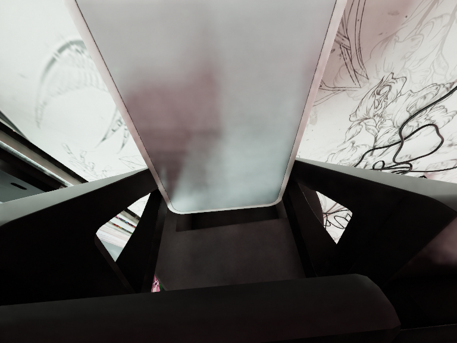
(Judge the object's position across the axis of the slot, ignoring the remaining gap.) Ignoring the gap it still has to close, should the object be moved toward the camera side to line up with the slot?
Yes
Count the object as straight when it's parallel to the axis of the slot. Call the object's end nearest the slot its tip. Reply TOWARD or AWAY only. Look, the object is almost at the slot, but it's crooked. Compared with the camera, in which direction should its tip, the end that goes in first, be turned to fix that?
AWAY
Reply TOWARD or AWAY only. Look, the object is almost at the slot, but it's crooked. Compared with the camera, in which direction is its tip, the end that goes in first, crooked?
TOWARD
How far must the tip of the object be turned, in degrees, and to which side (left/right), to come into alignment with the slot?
9 degrees, right
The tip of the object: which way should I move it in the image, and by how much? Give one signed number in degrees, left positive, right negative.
-9°
